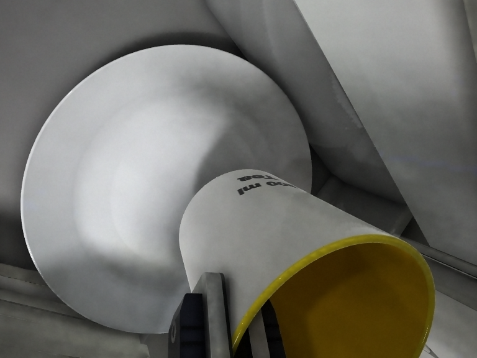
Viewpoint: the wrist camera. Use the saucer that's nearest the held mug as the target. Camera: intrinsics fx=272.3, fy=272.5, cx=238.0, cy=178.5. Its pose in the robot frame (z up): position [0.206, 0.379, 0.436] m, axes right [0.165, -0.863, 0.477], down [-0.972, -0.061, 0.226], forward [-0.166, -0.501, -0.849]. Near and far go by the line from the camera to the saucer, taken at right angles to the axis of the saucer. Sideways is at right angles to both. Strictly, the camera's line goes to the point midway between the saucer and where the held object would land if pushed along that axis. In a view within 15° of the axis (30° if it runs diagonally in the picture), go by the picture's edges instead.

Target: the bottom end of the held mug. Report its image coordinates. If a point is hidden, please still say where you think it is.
(241, 229)
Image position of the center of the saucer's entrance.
(203, 202)
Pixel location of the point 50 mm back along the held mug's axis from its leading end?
(278, 273)
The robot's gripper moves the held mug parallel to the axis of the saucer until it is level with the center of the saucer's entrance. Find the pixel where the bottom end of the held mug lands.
(228, 218)
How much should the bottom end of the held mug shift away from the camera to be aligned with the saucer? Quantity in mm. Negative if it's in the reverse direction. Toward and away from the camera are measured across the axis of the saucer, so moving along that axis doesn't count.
-23.3
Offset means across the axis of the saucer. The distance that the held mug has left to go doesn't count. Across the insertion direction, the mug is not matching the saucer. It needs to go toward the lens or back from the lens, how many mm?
Toward the lens, 23.3 mm.
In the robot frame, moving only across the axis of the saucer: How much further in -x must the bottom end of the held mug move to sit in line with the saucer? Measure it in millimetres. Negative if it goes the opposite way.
-11.5
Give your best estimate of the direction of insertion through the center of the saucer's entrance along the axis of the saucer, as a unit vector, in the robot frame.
[0.00, 0.00, -1.00]
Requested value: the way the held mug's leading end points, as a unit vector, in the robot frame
[0.04, -0.16, -0.99]
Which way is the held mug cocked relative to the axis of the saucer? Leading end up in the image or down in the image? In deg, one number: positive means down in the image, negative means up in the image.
-7
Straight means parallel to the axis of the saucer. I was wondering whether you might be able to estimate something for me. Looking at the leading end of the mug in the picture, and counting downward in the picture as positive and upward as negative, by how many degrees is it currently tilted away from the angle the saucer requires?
-7°
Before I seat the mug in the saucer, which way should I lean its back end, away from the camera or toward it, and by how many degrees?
Away from the camera, by 6 degrees.
